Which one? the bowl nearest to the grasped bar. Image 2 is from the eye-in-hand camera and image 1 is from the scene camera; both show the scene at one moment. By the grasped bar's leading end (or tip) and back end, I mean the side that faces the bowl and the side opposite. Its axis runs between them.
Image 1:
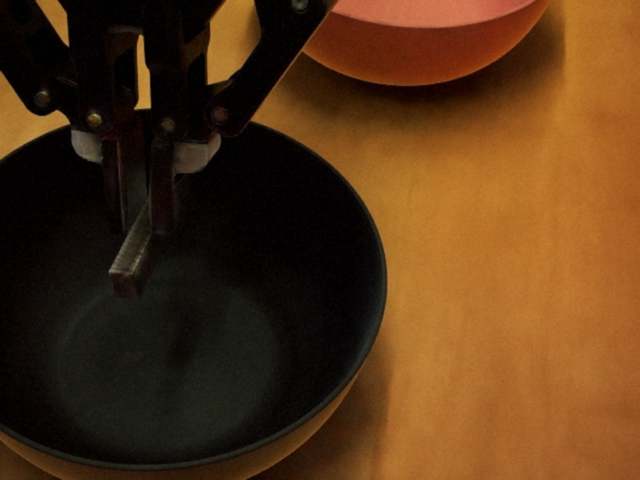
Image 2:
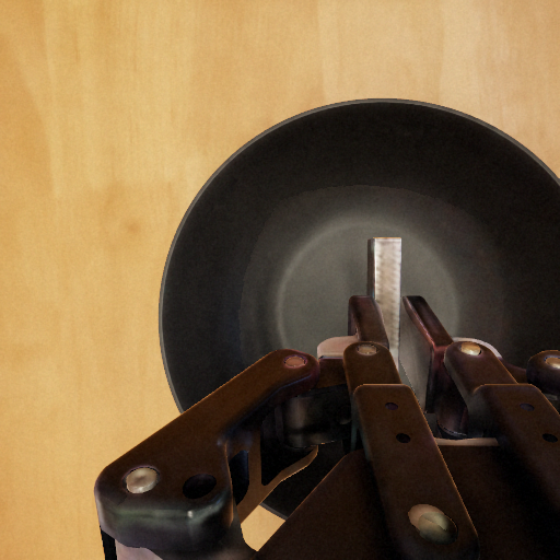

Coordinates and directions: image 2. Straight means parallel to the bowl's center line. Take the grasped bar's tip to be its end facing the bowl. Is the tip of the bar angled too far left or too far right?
Too far left
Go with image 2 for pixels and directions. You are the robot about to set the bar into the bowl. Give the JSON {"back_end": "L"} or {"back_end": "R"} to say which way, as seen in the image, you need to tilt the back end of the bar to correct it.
{"back_end": "L"}
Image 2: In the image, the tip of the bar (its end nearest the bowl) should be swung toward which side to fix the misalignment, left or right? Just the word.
right
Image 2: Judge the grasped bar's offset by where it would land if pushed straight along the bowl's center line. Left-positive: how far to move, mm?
1 mm
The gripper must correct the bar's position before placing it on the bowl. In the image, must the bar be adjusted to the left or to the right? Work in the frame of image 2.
To the left
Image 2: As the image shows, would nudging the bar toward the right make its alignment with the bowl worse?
Yes
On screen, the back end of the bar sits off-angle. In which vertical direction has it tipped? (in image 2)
Down
